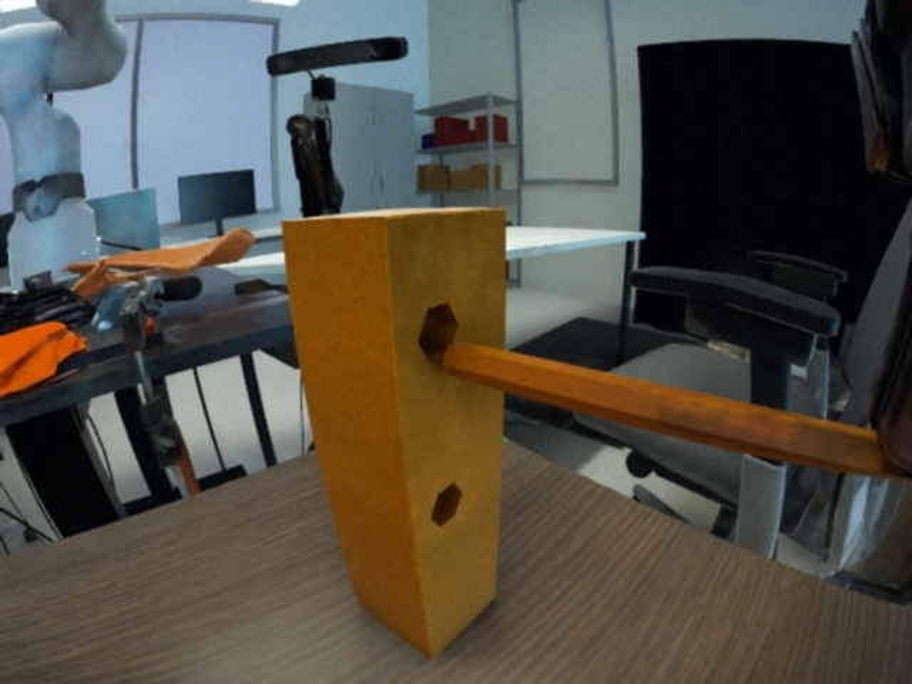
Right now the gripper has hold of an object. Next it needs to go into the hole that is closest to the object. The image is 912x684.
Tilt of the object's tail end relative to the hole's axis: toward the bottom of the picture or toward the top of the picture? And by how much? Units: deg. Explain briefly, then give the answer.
Leading end at (451, 357)
50 mm back along its center line: (708, 416)
If it were straight, that would be at (706, 428)
The difference has a component of 12.6 px toward the top of the picture
At about 6.72 px/mm, that's 12.6 / 6.72 = 1.9 mm
Its tail end leans asin(1.9 / 50) = 2° that way, so its leading end points toward the bottom of the picture
Final answer: Up, 2°

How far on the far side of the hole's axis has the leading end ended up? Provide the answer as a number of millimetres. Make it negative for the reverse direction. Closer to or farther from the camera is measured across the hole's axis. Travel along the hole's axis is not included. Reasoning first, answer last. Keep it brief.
Leading end at (451, 357), hole at (439, 333)
Gap along the axis ≈ 3.5 mm
Pushed straight in, it lands at (439, 353)
Its miss has a component of 5.4 px further from the camera
Scale that way ≈ 3.07 px/mm
Offset = 5.4 / 3.07 = 1.8 mm
Final answer: 1.8

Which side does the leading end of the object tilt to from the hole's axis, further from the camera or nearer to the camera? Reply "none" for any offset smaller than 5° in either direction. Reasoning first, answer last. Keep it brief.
If it were straight, the object would be seen about 53° from end-on
It's seen about 50° from end-on
Its tail end leans 53 - 50 = 3° nearer to the camera, so its leading end points further from the camera
Final answer: none

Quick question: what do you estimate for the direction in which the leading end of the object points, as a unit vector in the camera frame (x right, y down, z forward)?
[-0.75, -0.15, 0.64]
